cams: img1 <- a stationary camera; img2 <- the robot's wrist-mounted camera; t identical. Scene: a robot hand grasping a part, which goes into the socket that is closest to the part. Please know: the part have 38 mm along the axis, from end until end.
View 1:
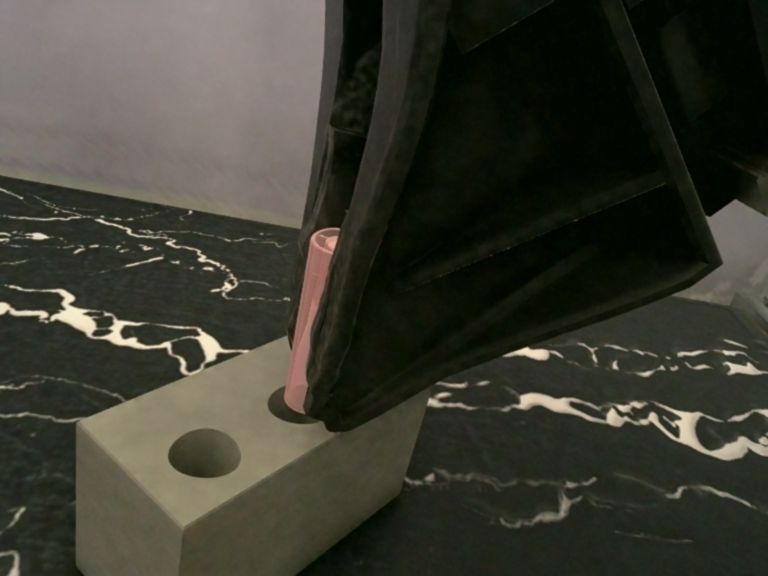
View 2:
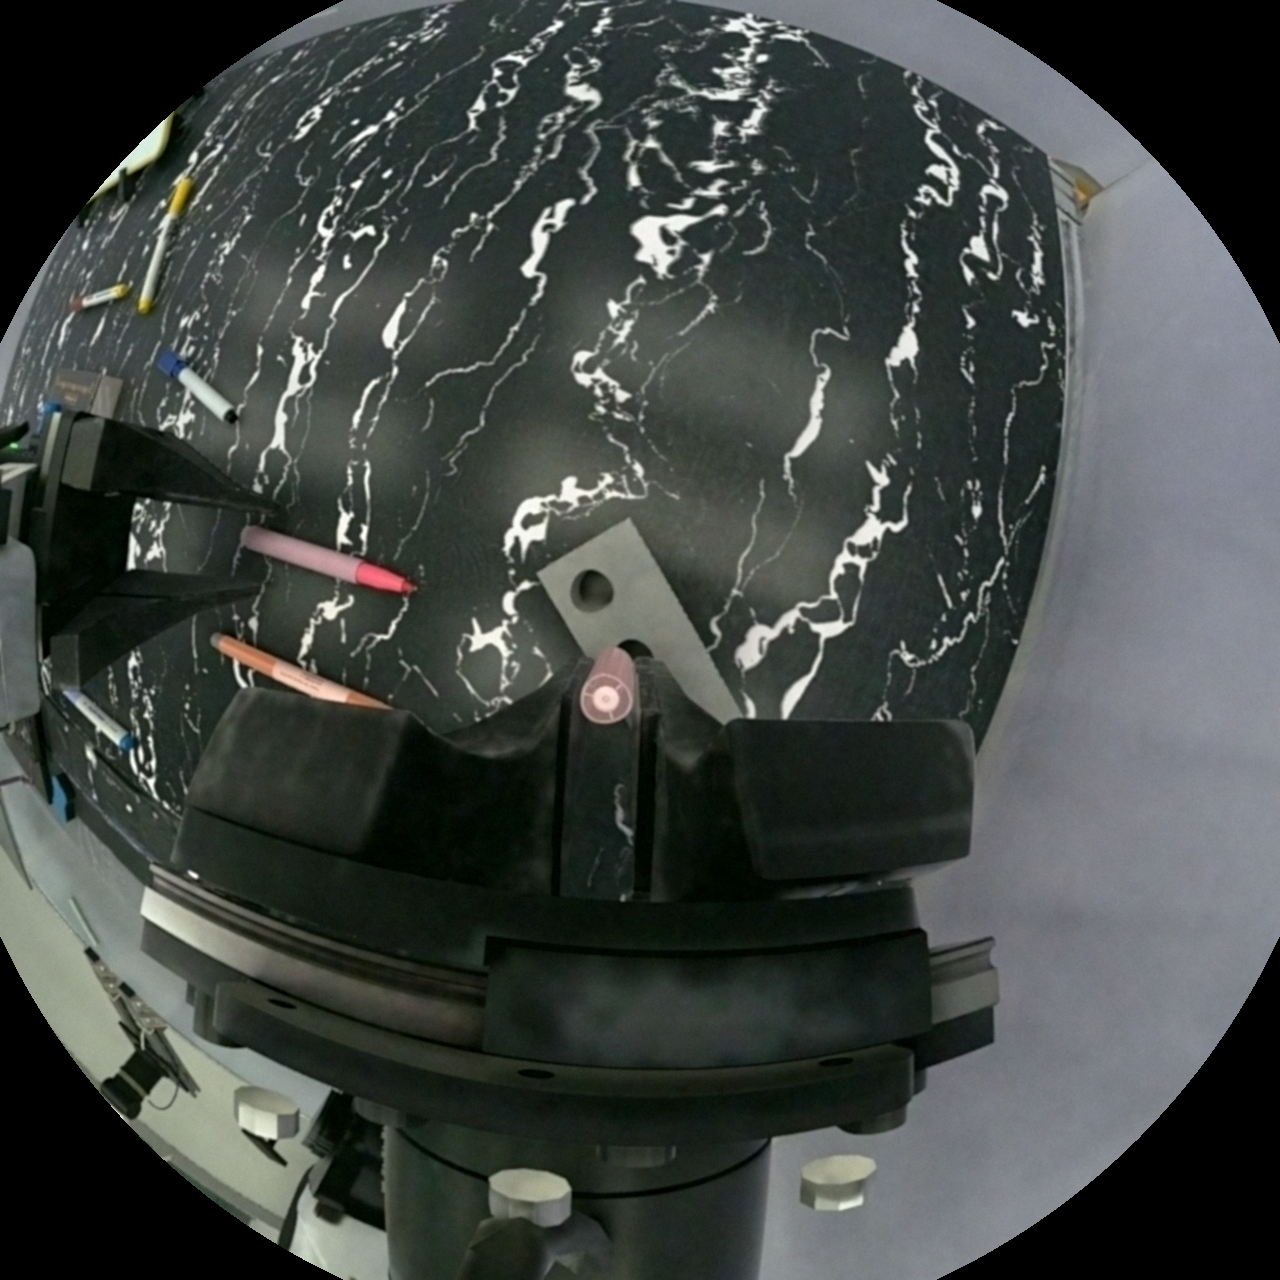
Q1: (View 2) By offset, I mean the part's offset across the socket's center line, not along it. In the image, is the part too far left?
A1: Yes
